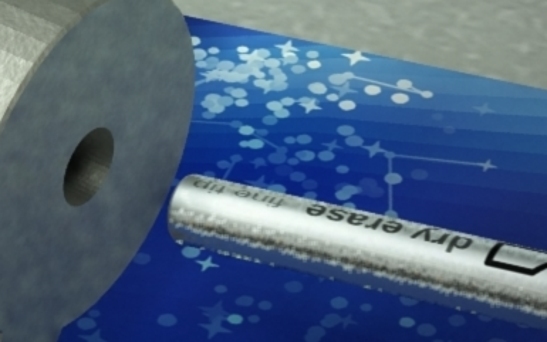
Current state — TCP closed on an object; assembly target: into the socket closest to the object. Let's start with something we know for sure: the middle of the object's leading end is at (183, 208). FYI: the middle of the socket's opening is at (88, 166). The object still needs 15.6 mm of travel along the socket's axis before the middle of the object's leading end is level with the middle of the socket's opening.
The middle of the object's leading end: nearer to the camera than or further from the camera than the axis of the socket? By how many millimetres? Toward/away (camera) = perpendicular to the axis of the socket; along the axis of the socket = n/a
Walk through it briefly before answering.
Leading end at (183, 208), socket at (88, 166)
Gap along the axis ≈ 15.6 mm
Pushed straight in, it lands at (91, 166)
Its miss has a component of 2.3 px further from the camera
Scale that way ≈ 3.43 px/mm
Offset = 2.3 / 3.43 = 0.7 mm
=> Further, 0.7 mm
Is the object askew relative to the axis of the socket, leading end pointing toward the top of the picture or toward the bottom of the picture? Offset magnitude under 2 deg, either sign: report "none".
Down
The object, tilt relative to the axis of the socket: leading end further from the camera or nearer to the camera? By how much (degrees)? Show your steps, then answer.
If it were straight, the object would be seen about 64° from end-on
It's seen about 60° from end-on
Its tail end leans 64 - 60 = 4° nearer to the camera, so its leading end points further from the camera
=> Further, 4 deg
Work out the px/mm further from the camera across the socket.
3.4
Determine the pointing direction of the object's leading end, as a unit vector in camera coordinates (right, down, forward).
[-0.84, -0.18, 0.52]
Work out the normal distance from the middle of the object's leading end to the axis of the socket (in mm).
0.7 mm
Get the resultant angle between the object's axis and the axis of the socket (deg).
11 deg
